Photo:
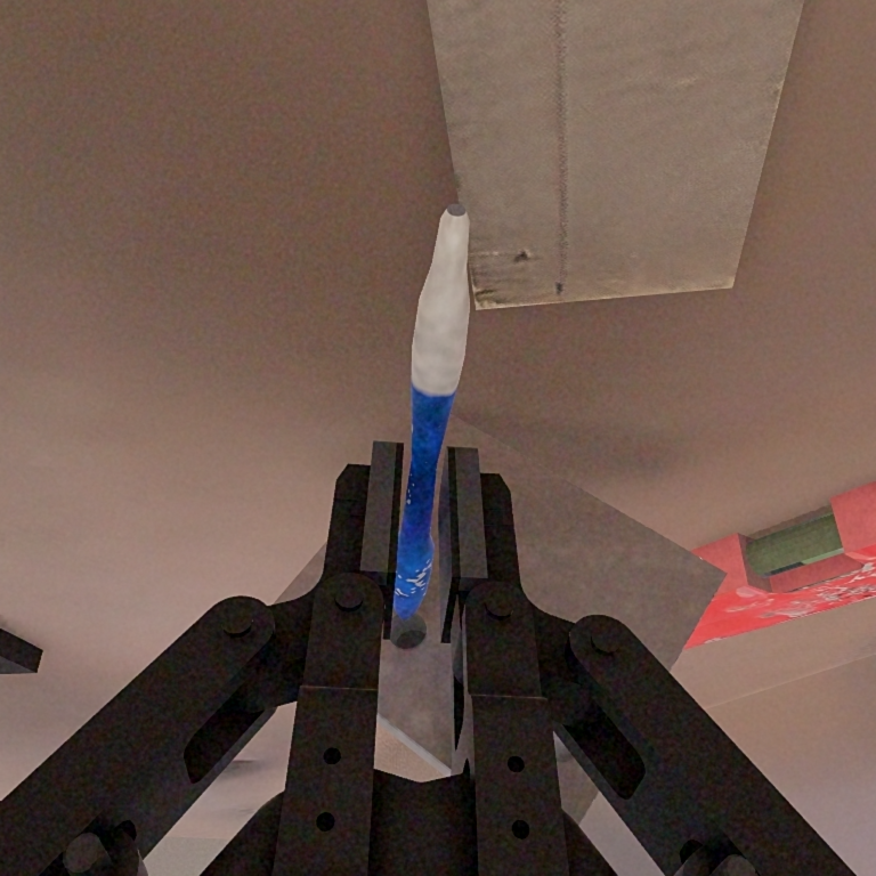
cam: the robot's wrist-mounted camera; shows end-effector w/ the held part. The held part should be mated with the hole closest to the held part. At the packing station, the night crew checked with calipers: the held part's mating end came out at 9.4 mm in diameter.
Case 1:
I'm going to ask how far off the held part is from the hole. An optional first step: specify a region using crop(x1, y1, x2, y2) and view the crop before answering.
crop(360, 550, 480, 670)
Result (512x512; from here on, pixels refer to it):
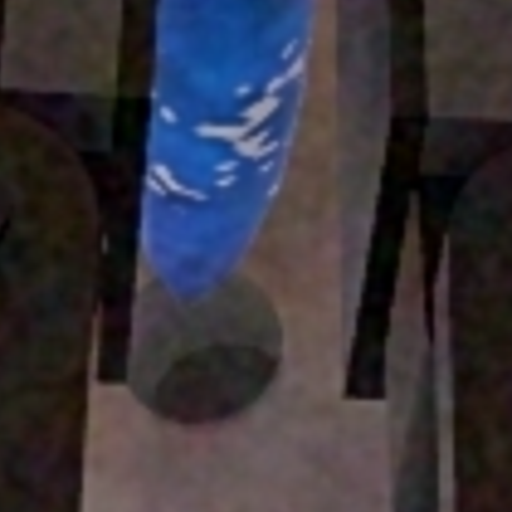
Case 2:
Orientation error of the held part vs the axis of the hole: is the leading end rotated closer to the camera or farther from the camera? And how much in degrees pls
Closer, 1 degree
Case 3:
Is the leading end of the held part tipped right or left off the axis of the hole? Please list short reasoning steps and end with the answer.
Leading end at [187, 296]
30 mm back along its center line: [212, 106]
If it were straight, that would be at [136, 140]
The difference has a component of 83.6 px right
At about 15.99 px/mm, that's 83.6 / 15.99 = 5.2 mm
Its tail end leans asin(5.2 / 30) = 10° that way, so its leading end points left
Answer: Left
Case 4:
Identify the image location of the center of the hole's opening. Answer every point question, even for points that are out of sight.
[199, 342]
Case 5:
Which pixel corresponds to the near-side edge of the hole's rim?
[225, 420]
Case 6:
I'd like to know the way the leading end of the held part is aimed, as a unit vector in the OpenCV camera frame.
[-0.09, 0.59, 0.81]
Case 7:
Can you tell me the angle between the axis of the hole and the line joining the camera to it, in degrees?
19 degrees
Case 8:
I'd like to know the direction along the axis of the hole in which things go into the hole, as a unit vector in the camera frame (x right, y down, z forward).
[0.07, 0.52, 0.85]
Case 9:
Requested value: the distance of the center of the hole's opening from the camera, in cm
25.1 cm
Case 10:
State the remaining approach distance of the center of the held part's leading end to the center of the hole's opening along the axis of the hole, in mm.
7.7 mm
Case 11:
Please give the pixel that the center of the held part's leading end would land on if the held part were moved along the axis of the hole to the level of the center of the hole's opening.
[198, 331]
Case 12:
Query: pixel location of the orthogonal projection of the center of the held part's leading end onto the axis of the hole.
[188, 308]
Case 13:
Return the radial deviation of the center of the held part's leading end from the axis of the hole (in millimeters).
0.8 mm
